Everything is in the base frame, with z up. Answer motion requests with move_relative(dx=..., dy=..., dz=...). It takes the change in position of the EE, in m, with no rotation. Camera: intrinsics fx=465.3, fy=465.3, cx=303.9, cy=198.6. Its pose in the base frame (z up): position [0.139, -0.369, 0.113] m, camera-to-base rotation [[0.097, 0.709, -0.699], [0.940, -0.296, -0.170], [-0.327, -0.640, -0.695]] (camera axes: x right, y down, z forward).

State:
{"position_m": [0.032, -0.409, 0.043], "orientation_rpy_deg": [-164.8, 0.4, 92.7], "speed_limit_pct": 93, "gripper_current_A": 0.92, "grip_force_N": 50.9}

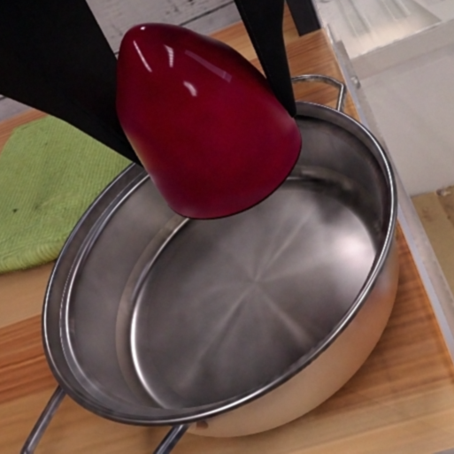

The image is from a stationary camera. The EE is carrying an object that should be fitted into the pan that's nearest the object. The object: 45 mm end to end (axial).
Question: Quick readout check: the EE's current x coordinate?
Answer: 0.032 m
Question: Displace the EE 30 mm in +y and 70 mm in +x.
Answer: move_relative(dx=0.070, dy=0.030, dz=0.000)
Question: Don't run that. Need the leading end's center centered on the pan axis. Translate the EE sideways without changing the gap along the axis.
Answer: move_relative(dx=0.019, dy=-0.007, dz=0.000)
